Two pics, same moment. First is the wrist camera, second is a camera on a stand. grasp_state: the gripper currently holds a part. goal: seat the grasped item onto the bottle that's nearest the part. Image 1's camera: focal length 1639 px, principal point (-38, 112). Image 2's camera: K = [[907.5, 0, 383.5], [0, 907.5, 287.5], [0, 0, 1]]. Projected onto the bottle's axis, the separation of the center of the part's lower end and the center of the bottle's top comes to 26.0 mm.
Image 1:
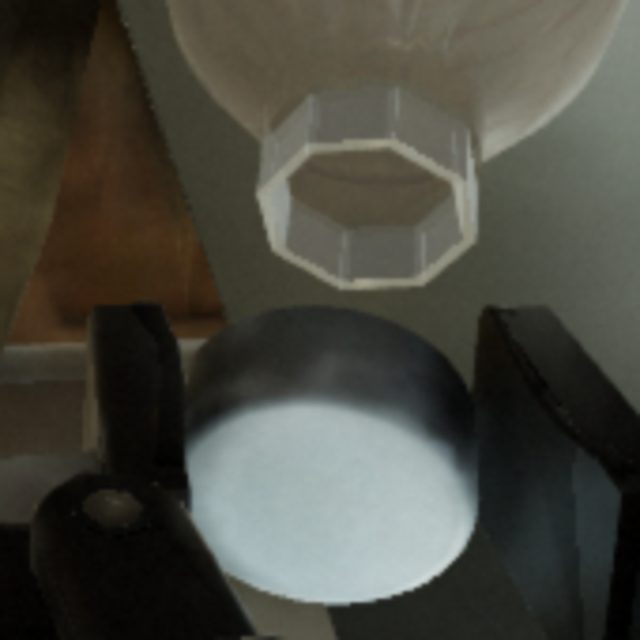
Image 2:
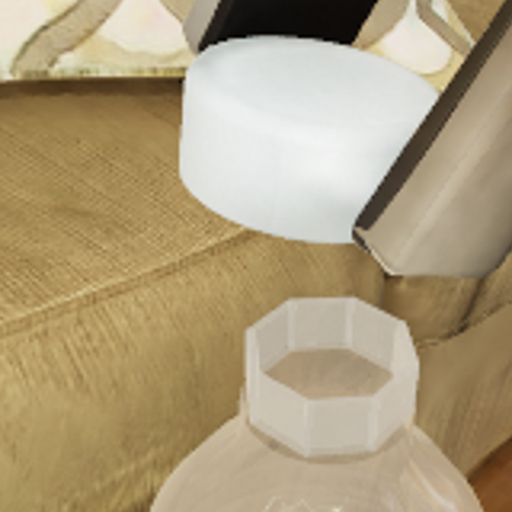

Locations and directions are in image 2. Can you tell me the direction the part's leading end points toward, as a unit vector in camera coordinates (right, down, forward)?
[-0.18, 0.83, 0.52]
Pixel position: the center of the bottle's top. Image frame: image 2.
(331, 346)
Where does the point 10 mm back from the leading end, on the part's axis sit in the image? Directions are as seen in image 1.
(317, 485)
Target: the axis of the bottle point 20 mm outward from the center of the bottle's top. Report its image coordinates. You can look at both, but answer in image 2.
(340, 224)
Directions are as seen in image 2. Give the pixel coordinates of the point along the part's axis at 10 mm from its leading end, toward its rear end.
(317, 103)
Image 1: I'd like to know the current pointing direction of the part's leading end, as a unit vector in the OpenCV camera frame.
[0.23, -0.55, 0.80]
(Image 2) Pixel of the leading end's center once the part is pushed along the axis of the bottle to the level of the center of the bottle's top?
(298, 346)
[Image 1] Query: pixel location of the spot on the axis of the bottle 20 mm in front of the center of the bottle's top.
(355, 350)
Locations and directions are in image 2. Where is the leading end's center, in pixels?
(306, 181)
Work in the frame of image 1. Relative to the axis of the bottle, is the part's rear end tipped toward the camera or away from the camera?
toward
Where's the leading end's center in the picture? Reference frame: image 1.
(323, 414)
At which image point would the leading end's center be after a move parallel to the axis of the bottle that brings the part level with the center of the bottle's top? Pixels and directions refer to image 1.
(338, 237)
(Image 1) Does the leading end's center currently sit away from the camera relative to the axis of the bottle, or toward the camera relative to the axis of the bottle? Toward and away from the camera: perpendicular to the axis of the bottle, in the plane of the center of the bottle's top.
away
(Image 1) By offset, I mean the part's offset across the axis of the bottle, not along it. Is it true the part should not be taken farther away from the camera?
Yes
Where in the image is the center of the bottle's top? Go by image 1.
(365, 217)
